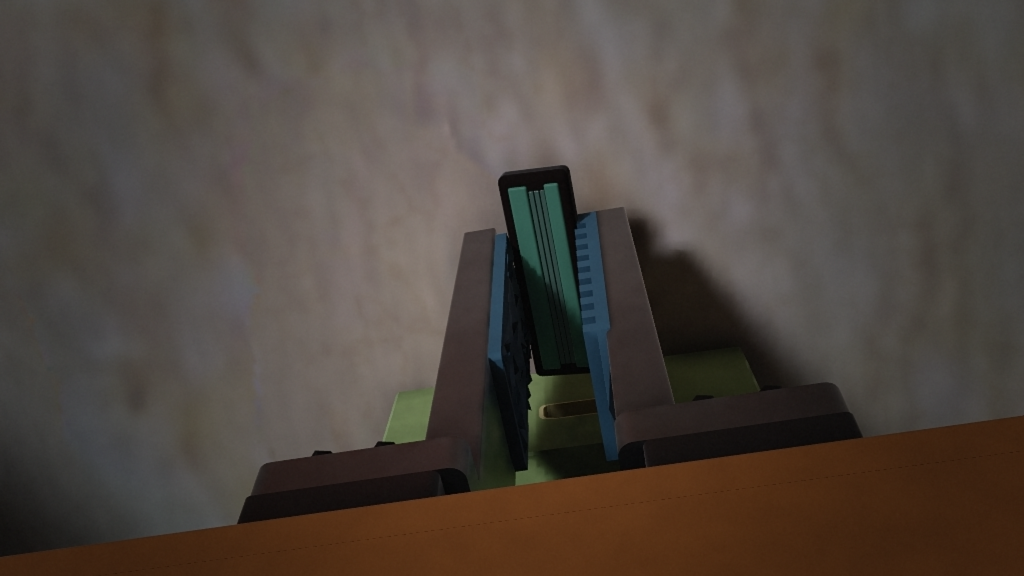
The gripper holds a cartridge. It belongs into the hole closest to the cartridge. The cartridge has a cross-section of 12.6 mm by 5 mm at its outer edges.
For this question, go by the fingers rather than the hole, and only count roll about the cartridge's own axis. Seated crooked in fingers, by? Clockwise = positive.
+9.7°

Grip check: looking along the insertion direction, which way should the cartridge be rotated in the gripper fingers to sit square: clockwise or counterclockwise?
Counterclockwise

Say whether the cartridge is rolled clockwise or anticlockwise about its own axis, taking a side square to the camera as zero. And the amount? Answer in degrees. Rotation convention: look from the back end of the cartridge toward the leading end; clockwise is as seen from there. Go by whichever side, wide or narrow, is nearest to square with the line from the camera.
clockwise, 13.8 deg

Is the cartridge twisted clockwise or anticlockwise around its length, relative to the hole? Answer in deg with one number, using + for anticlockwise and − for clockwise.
-10.9

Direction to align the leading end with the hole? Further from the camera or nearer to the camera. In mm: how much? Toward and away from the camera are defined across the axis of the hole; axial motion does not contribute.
nearer, 1.8 mm

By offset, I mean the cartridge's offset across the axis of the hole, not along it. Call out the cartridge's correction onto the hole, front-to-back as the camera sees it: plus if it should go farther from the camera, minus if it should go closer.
-1.8 mm

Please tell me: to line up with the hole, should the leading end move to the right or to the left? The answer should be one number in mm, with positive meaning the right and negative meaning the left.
0.6

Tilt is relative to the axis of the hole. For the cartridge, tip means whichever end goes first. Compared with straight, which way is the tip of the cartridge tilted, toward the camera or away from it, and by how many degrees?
Away from the camera, 4.1°

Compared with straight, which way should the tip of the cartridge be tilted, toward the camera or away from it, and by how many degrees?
Toward the camera, 4.1°

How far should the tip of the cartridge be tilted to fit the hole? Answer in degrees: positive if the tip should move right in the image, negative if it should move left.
-1.7°

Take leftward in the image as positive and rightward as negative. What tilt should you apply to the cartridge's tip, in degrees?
1.7°
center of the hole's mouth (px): (578, 407)
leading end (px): (570, 371)
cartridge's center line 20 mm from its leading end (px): (552, 274)
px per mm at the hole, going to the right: 5.3
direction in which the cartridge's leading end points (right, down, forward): [0.18, 0.90, 0.39]

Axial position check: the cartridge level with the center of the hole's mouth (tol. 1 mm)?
no
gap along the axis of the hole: 7.0 mm
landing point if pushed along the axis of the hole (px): (575, 404)
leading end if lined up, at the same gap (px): (573, 374)
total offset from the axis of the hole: 1.9 mm
